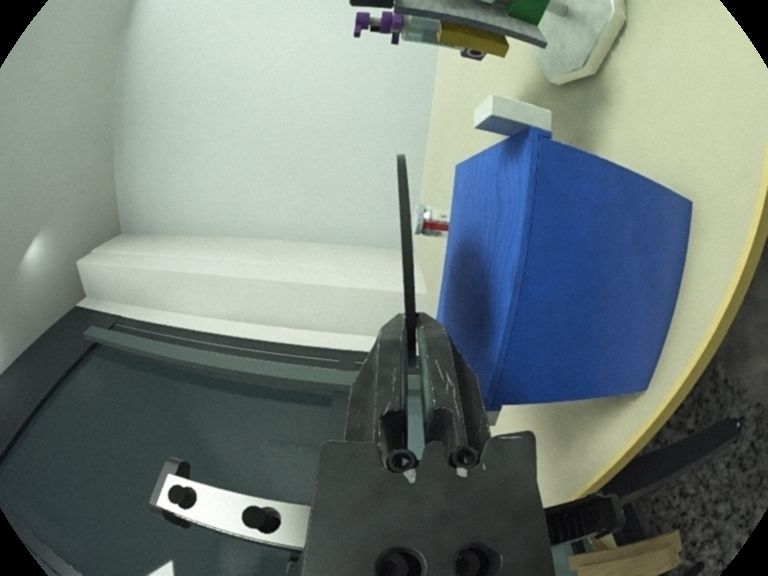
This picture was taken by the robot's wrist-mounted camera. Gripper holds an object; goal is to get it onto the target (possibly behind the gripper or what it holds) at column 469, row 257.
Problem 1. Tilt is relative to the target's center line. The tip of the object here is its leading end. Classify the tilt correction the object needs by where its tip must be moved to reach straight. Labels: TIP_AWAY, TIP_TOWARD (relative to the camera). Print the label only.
TIP_AWAY
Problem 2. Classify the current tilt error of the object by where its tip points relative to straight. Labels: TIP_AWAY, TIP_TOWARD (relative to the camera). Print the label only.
TIP_TOWARD
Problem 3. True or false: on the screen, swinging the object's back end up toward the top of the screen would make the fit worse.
False
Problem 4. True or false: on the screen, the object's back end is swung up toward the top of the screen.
False
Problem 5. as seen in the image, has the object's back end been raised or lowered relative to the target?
it's been lowered.
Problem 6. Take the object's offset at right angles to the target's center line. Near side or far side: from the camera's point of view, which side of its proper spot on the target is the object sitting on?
Near side
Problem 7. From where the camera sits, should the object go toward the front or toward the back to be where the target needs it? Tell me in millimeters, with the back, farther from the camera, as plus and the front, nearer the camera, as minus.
+22 mm
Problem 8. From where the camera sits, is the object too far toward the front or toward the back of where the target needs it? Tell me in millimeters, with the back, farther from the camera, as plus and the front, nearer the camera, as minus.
-22 mm
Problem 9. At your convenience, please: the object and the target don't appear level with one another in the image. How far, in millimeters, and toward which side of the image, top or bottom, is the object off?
Toward the bottom, 6 mm
